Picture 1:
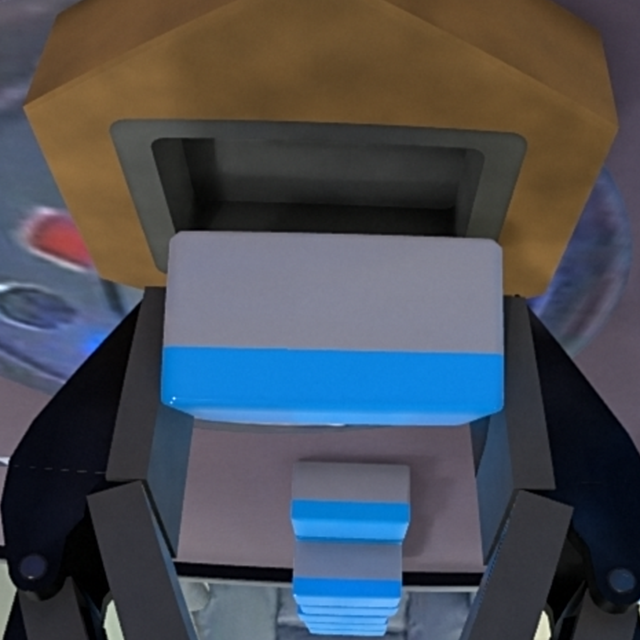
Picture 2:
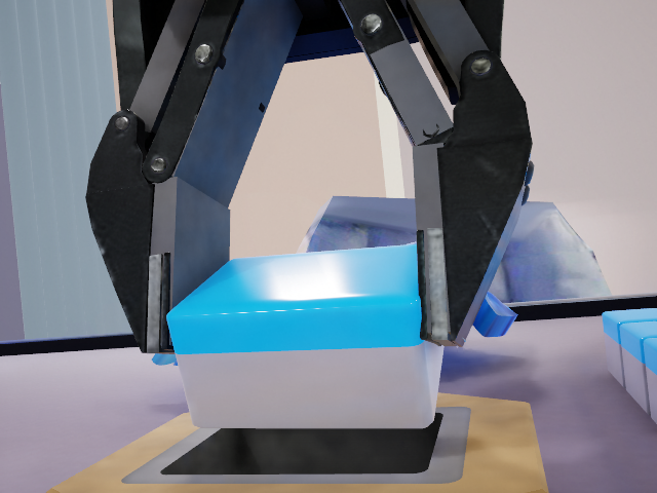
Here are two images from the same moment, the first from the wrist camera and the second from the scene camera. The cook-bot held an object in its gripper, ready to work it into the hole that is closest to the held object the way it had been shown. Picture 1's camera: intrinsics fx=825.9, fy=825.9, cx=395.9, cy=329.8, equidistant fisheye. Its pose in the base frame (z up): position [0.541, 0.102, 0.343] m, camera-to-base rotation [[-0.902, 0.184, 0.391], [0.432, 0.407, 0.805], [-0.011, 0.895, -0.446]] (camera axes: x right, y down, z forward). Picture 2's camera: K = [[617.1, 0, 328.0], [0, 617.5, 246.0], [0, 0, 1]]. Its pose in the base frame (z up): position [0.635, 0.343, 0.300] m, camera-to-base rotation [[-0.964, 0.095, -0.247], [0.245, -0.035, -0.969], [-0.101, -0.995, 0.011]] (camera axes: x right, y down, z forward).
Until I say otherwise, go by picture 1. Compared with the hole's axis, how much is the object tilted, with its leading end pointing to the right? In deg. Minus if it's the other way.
-2
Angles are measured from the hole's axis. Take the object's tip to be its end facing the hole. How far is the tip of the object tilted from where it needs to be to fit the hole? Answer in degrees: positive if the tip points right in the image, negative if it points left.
-2°
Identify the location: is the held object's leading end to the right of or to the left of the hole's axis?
Right
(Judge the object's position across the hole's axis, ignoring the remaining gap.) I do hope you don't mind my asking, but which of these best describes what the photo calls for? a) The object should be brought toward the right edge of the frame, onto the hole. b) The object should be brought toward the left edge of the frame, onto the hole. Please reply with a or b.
b
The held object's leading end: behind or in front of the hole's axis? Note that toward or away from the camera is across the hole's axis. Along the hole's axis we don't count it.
In front
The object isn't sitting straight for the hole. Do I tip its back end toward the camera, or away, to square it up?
Toward
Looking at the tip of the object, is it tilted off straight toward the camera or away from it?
Toward
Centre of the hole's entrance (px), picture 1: (317, 212)
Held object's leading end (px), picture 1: (335, 261)
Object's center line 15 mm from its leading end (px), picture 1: (333, 348)
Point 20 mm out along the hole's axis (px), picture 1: (311, 309)
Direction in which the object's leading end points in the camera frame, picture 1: [0.01, -0.99, 0.17]
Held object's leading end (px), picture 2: (326, 385)
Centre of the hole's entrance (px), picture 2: (312, 440)
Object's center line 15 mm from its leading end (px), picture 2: (315, 324)
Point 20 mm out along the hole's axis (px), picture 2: (303, 351)
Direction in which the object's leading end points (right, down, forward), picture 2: [0.15, 0.95, 0.27]
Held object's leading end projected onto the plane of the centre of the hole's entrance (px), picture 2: (331, 437)
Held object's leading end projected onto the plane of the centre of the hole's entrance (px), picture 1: (339, 205)
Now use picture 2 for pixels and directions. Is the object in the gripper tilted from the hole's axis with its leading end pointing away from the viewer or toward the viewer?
Away
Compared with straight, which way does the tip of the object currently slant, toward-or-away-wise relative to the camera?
Away from the camera
